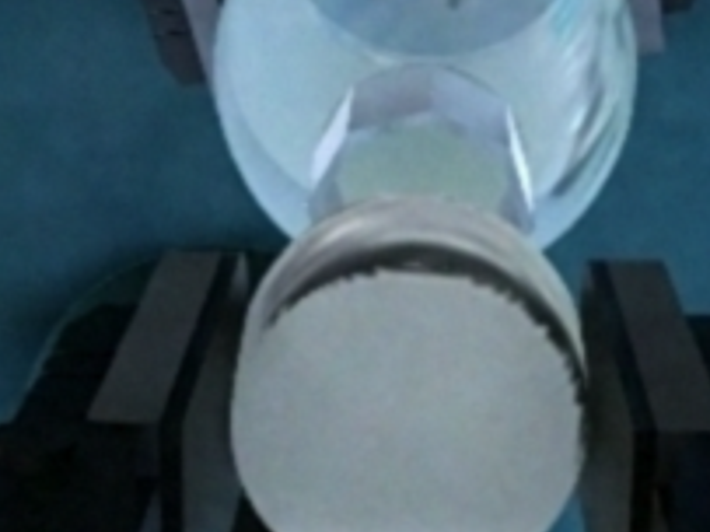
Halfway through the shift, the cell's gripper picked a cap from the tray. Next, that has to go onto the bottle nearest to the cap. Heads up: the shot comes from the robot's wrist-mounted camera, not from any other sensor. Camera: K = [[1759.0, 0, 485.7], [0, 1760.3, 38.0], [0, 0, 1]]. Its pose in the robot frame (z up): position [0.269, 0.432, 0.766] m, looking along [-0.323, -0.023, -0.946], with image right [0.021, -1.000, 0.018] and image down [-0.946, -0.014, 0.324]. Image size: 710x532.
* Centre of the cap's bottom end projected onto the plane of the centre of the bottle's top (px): (419, 195)
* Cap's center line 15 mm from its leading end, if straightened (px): (408, 430)
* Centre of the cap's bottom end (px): (412, 344)
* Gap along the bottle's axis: 33.8 mm
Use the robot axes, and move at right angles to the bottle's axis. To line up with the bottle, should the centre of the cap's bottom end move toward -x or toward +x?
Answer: -x
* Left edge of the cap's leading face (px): (250, 338)
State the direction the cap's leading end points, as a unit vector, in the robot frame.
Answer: [-0.11, 0.01, -0.99]
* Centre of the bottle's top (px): (420, 217)
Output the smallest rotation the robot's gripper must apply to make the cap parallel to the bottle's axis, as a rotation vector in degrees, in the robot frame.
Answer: [-1, -6, 0]
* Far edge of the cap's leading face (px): (406, 492)
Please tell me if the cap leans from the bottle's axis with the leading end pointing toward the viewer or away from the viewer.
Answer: Away
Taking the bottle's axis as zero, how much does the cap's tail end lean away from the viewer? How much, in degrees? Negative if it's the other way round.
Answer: -6
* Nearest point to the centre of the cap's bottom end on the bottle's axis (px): (414, 368)
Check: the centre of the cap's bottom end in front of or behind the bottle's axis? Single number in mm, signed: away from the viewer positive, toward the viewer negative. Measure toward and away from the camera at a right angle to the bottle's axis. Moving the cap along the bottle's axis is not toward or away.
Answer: -2.6
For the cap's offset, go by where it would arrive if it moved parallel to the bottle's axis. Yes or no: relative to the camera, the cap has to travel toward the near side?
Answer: No
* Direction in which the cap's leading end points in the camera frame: [-0.03, -0.22, 0.98]
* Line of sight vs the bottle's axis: 25°
